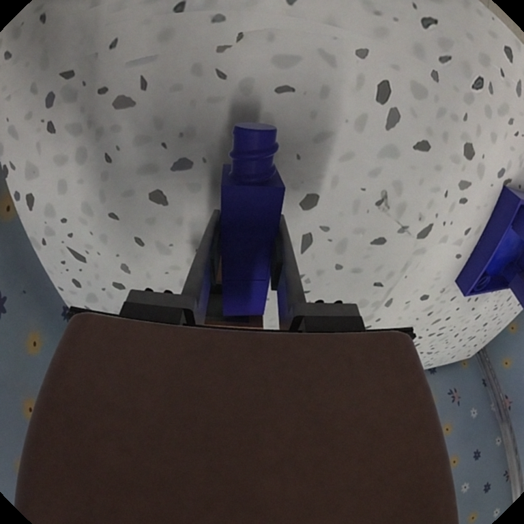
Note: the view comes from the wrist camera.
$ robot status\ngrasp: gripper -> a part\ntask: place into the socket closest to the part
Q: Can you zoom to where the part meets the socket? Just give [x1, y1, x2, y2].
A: [140, 160, 330, 350]
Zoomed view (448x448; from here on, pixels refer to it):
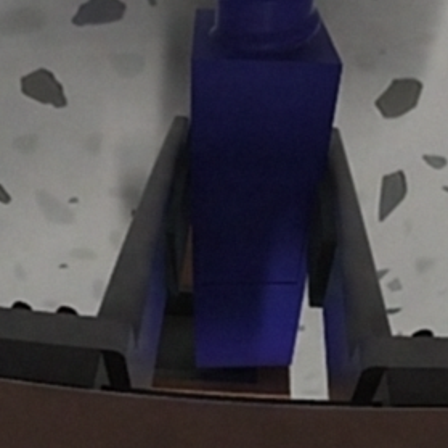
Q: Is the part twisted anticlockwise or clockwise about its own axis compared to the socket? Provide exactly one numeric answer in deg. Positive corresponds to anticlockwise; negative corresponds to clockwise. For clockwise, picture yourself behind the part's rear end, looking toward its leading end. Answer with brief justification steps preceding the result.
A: Across its leading end, its midline runs from (195, 329) to (286, 328)
Matched to the socket, that would run from (196, 326) to (286, 331)
So it's rolled about 5° anticlockwise
=> 5
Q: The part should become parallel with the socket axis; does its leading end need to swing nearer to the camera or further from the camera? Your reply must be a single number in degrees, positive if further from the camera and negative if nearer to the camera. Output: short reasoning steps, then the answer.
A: Leading end at (241, 329)
50 mm back along its center line: (249, 210)
If it were straight, that would be at (248, 210)
The difference has a component of 0.4 px further from the camera
At about 2.4 px/mm, that's 0.4 / 2.4 = 0.2 mm
Its rear end leans asin(0.2 / 50) = 0° that way
=> 0
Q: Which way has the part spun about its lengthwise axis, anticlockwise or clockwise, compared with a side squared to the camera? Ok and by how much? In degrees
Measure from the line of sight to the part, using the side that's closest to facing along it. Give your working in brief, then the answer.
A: Across its leading end, its midline runs from (195, 329) to (286, 328)
Square to the camera, that would run from (196, 326) to (286, 331)
So it's rolled about 6° anticlockwise
=> anticlockwise, 6°
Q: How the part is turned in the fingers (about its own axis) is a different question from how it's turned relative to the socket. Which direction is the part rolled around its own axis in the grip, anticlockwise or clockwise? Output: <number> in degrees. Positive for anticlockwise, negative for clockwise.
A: 6
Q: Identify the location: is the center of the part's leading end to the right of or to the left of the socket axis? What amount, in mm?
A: right, 14.4 mm
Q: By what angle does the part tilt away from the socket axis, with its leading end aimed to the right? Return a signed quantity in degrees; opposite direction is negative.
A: 0
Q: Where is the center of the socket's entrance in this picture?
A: (197, 329)
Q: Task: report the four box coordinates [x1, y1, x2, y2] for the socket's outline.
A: [141, 290, 248, 374]
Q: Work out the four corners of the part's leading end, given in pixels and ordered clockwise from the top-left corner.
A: (196, 295), (281, 295), (291, 365), (196, 367)
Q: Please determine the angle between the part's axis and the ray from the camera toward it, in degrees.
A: 39°
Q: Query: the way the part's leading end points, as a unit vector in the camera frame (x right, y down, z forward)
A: [-0.10, 0.74, 0.67]
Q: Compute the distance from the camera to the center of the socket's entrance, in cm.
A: 18.8 cm
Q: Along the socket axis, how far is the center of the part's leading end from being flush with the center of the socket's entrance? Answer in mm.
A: 1.9 mm
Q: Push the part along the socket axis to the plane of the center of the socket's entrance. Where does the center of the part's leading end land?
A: (241, 332)
